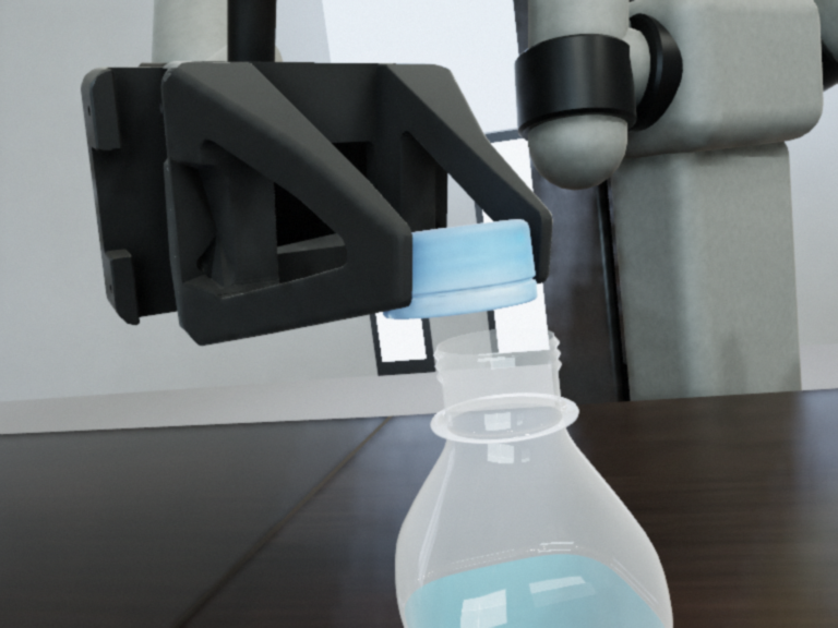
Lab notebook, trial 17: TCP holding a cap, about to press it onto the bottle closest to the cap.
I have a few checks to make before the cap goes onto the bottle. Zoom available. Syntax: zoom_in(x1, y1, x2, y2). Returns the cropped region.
zoom_in(250, 200, 550, 500)
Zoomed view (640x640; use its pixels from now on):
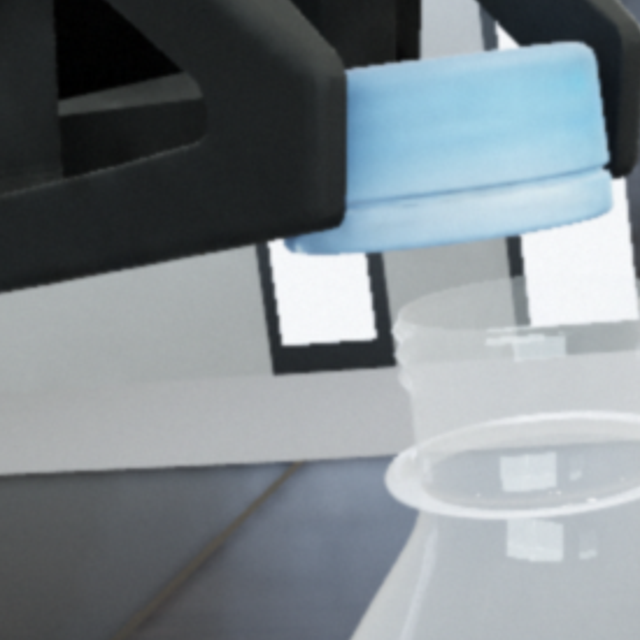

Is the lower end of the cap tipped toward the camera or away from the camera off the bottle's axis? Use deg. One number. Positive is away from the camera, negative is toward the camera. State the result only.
-4

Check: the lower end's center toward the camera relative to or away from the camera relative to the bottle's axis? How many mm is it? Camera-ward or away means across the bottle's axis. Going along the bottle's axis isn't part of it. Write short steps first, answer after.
Lower end at (448, 230), bottle at (523, 305)
Gap along the axis ≈ 10.3 mm
Pushed straight on, it lands at (462, 337)
Its miss has a component of 25.4 px toward the camera
Scale that way ≈ 2.12 px/mm
Offset = 25.4 / 2.12 = 12.0 mm
Final answer: Toward, 12.0 mm

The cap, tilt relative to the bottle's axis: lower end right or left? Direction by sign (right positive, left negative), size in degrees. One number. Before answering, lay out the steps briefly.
Lower end at (448, 230)
10 mm back along its center line: (435, 123)
If it were straight, that would be at (435, 123)
The difference has a component of 0.7 px left
At about 10.88 px/mm, that's 0.7 / 10.88 = 0.1 mm
Its rear end leans asin(0.1 / 10) = 1° that way, so its lower end points right
Final answer: 1
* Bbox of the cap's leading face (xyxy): [285, 206, 614, 256]
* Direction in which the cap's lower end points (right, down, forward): [0.13, 0.99, 0.09]
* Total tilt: 4 deg
